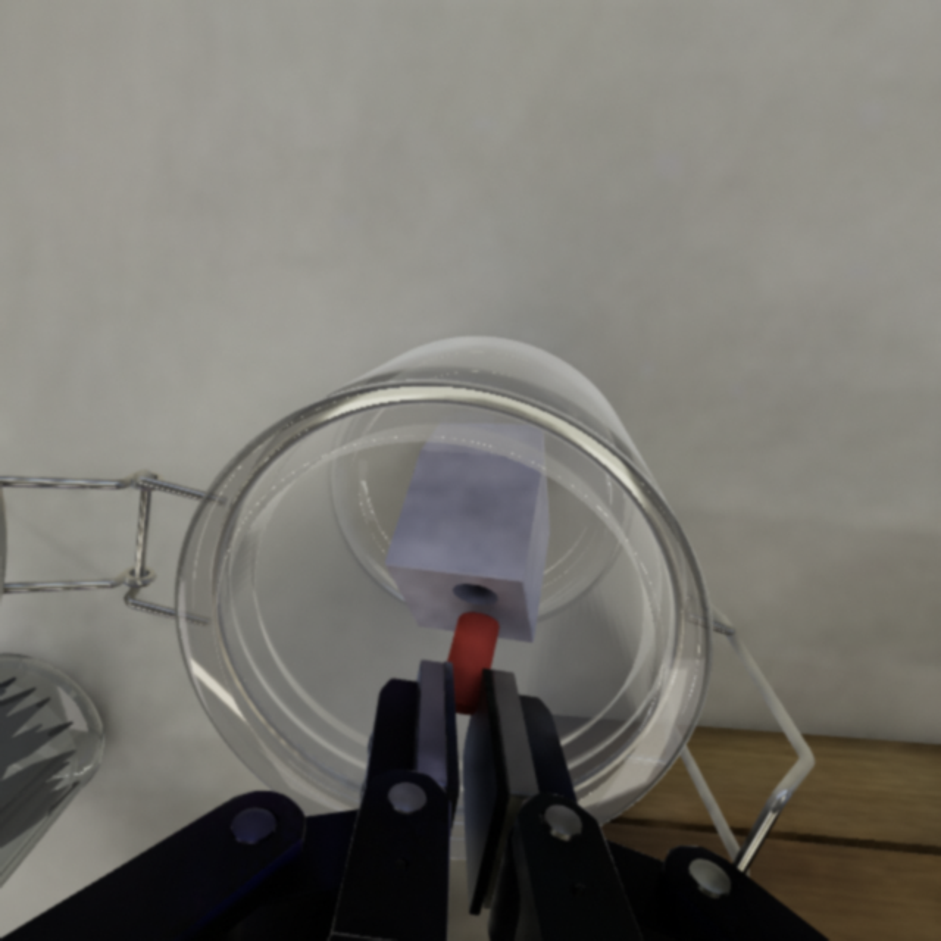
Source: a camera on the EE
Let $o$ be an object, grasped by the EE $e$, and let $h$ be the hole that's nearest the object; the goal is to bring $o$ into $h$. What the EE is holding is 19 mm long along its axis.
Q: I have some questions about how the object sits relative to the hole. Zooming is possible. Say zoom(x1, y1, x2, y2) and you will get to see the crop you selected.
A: zoom(370, 560, 550, 740)
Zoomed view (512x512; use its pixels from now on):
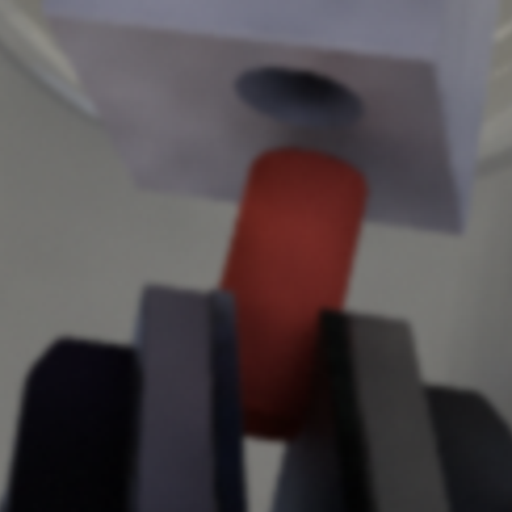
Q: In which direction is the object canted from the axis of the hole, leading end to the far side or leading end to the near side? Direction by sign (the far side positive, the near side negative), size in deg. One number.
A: 0
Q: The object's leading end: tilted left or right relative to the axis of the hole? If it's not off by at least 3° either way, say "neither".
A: neither
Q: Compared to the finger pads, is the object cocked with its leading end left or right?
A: Right
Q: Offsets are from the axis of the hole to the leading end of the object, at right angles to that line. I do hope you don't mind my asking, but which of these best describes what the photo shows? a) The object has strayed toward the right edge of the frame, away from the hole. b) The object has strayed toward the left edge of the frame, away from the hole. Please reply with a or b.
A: a
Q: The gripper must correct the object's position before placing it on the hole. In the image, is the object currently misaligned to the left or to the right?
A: To the right
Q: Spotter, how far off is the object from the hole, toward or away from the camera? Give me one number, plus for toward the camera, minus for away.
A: -7.0 mm
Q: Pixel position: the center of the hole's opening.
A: [299, 98]
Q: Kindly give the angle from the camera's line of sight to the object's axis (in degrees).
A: 69°
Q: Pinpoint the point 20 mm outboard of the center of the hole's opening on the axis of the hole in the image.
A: [241, 365]
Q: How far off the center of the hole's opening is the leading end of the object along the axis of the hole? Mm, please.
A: 2.5 mm
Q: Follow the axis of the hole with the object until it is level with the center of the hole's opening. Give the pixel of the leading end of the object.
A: [317, 139]
